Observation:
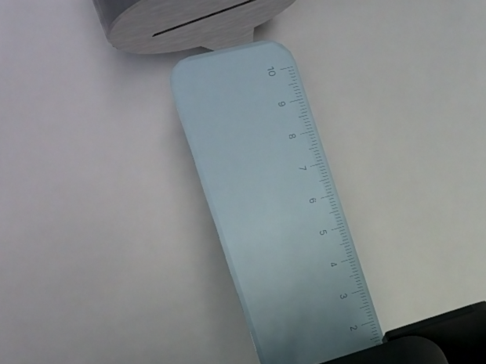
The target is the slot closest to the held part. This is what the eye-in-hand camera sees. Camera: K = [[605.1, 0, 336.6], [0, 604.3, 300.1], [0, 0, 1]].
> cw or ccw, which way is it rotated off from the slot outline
cw
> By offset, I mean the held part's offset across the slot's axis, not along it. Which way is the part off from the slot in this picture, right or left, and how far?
Right, 1.6 mm
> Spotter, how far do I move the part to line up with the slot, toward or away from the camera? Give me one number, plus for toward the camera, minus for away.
-11.2 mm
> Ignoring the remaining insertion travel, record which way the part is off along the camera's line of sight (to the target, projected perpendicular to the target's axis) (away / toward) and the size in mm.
Toward, 11.2 mm
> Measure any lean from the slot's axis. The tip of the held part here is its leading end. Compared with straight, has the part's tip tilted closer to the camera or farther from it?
Farther from the camera.
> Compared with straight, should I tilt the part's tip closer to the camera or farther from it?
Closer to the camera.
